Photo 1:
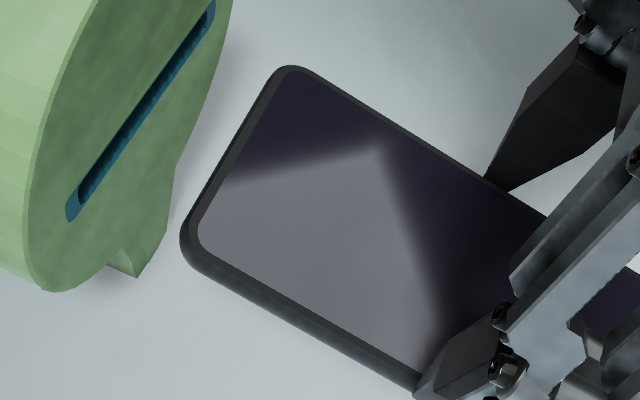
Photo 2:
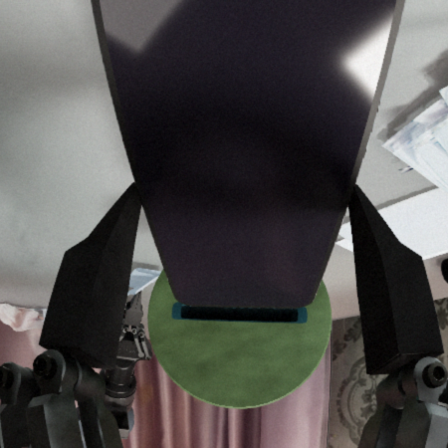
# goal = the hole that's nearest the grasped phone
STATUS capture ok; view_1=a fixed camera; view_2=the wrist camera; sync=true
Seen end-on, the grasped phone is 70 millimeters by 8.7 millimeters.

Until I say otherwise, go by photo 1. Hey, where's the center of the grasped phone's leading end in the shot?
(228,145)

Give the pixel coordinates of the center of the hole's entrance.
(148,101)

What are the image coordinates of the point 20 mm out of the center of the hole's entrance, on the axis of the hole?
(215,129)

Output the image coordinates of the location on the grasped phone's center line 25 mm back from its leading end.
(308,193)

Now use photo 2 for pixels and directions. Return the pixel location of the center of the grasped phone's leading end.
(244,301)

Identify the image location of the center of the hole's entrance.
(239,312)

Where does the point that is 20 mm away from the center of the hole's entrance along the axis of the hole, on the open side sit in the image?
(238,304)

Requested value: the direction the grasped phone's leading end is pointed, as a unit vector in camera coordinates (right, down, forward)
[-0.02, 0.53, 0.85]

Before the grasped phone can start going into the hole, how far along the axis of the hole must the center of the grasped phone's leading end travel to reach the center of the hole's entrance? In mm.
25.2 mm

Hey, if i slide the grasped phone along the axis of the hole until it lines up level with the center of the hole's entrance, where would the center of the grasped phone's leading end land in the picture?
(244,312)

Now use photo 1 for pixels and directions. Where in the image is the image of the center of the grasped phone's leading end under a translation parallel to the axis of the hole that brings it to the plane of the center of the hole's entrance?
(143,108)

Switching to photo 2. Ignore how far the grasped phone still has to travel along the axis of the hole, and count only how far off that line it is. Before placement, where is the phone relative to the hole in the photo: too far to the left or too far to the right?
It's too far to the right.

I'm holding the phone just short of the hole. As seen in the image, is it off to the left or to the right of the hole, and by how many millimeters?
To the right, 2.9 mm

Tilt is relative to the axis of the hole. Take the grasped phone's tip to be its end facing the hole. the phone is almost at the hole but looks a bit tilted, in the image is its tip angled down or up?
its tip is angled down.

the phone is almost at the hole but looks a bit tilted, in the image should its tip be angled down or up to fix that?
its tip should be angled up.
